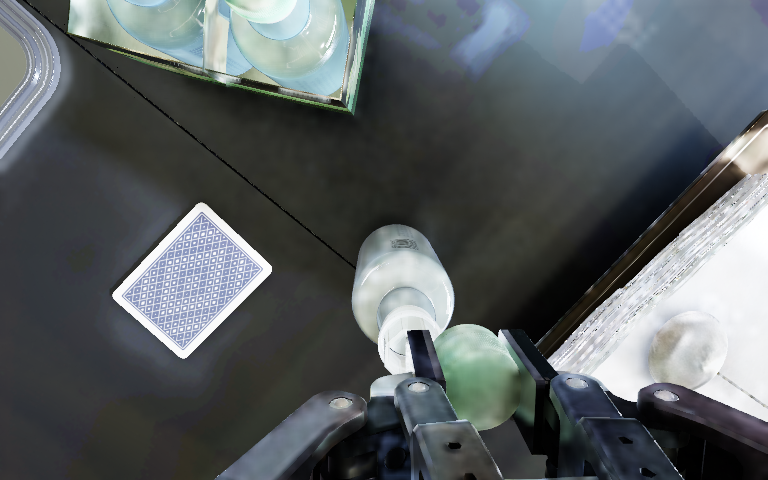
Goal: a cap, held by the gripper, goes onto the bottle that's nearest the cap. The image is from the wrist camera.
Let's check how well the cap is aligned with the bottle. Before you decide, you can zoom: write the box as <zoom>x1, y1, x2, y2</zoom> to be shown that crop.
<zoom>320, 220, 560, 460</zoom>
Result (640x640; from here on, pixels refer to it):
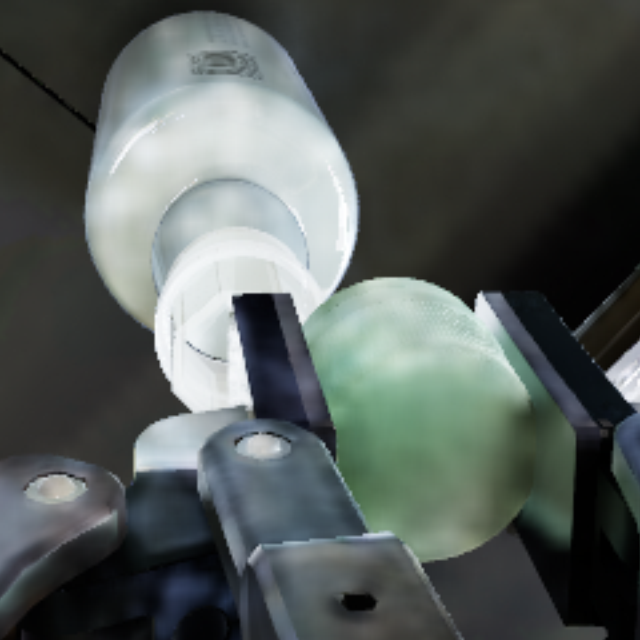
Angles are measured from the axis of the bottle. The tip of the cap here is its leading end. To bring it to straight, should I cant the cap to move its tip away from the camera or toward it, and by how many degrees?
Tip away from the camera, 2.4°
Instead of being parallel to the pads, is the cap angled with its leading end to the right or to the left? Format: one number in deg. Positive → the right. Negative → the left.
-0.9
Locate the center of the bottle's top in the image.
(248, 363)
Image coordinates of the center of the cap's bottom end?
(388, 376)
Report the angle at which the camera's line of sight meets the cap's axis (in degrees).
27.3°
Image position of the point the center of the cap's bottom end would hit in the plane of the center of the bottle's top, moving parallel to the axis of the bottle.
(369, 330)
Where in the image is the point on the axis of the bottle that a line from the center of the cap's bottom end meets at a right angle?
(256, 412)
